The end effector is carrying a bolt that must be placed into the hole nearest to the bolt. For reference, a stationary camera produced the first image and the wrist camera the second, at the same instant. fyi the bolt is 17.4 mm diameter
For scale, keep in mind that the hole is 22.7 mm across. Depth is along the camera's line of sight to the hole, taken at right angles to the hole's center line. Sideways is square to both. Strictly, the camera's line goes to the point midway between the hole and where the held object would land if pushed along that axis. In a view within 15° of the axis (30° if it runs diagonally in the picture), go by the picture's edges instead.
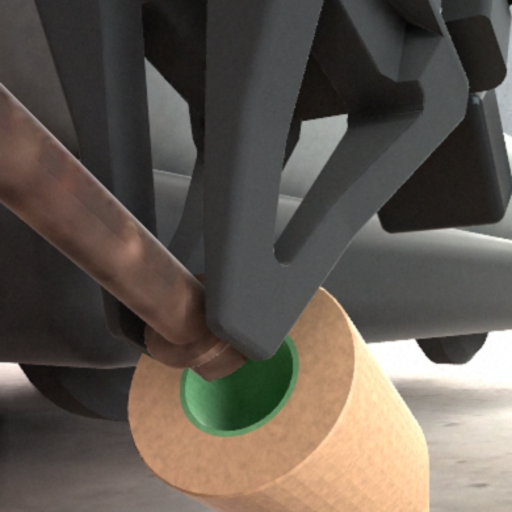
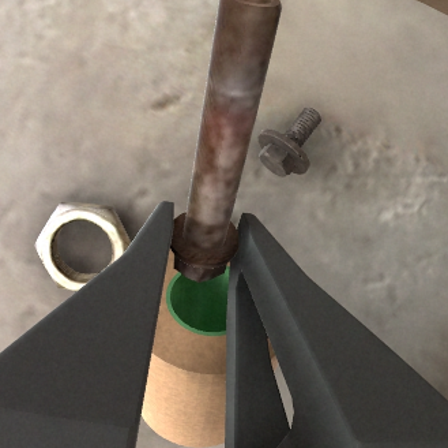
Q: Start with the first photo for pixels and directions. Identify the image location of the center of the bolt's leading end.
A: (222, 346)
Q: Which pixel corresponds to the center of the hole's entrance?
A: (238, 376)
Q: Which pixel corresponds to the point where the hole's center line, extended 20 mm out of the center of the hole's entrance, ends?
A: (184, 326)
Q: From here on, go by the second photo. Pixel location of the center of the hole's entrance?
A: (211, 297)
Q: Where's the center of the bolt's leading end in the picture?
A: (198, 261)
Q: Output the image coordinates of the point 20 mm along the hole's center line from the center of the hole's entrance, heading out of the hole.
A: (217, 249)
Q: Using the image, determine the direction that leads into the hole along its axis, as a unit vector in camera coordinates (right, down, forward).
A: [-0.04, 0.66, 0.75]
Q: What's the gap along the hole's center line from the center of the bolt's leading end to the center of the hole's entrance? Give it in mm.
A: 14 mm
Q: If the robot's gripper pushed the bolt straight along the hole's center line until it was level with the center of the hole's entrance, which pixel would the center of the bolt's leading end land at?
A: (195, 293)
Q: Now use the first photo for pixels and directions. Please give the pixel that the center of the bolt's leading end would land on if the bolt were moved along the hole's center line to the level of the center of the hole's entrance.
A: (257, 380)
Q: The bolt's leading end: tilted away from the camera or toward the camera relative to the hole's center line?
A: toward
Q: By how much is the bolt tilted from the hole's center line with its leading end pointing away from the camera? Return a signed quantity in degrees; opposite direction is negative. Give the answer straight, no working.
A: -4.1
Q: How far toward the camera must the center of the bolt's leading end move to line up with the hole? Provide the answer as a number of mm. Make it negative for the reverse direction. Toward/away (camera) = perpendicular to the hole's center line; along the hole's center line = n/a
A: -4
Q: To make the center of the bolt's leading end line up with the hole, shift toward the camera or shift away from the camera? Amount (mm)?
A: away, 4 mm
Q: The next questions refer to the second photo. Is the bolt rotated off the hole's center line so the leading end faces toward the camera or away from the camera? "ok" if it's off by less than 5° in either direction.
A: ok
